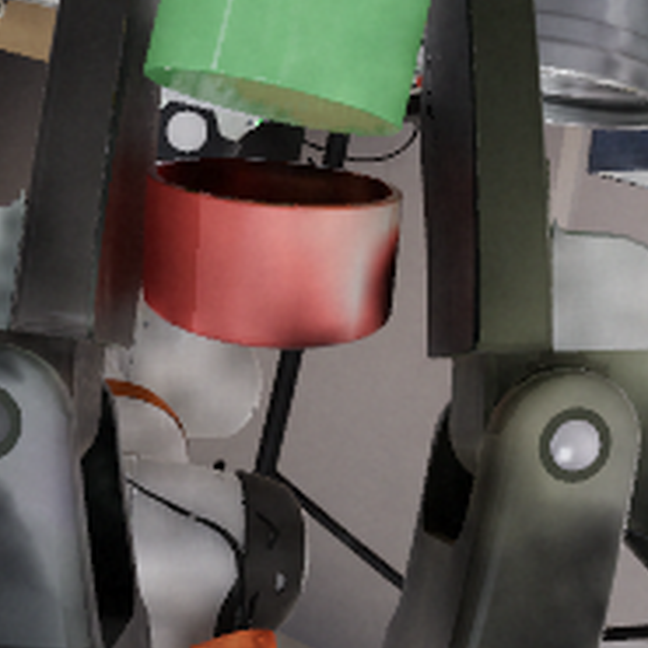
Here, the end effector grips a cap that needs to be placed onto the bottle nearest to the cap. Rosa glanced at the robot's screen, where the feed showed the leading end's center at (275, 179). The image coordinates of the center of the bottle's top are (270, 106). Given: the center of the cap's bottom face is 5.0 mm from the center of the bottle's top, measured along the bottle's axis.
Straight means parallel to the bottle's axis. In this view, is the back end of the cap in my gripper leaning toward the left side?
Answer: No
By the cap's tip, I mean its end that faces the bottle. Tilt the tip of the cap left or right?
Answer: Right
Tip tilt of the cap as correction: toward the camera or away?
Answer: As correction, the tip should be tilted 13° away from the camera.
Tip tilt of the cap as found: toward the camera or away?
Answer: As found, the tip is tilted 13° toward the camera.
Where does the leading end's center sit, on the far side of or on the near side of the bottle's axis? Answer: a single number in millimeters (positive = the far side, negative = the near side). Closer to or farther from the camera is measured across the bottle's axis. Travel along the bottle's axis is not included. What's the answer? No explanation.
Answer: 13.6
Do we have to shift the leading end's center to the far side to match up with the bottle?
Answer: no
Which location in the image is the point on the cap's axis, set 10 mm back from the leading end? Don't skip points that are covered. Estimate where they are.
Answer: (266, 280)
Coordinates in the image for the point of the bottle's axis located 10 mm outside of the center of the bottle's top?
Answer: (243, 227)
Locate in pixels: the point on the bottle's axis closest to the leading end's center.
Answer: (257, 166)
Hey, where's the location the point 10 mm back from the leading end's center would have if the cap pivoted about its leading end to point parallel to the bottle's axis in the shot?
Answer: (252, 282)
